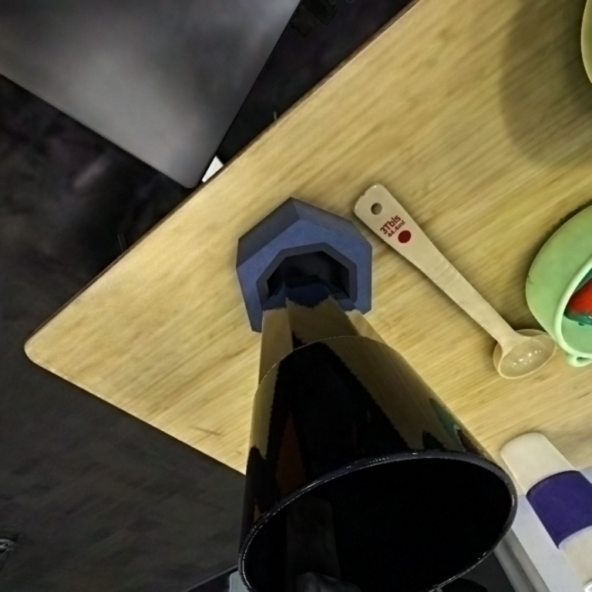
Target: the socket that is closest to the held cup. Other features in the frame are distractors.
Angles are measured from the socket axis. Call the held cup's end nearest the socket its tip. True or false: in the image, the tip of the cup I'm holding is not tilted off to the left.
False
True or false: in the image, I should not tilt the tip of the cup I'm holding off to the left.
True
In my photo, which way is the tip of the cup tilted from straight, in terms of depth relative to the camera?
Away from the camera
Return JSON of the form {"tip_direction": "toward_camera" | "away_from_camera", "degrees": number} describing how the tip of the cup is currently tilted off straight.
{"tip_direction": "away_from_camera", "degrees": 6}
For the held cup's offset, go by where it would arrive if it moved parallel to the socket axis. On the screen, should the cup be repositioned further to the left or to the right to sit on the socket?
It should be repositioned further to the right.
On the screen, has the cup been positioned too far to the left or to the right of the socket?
It has been positioned too far to the left.
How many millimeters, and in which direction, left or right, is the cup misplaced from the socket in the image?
6 mm, left
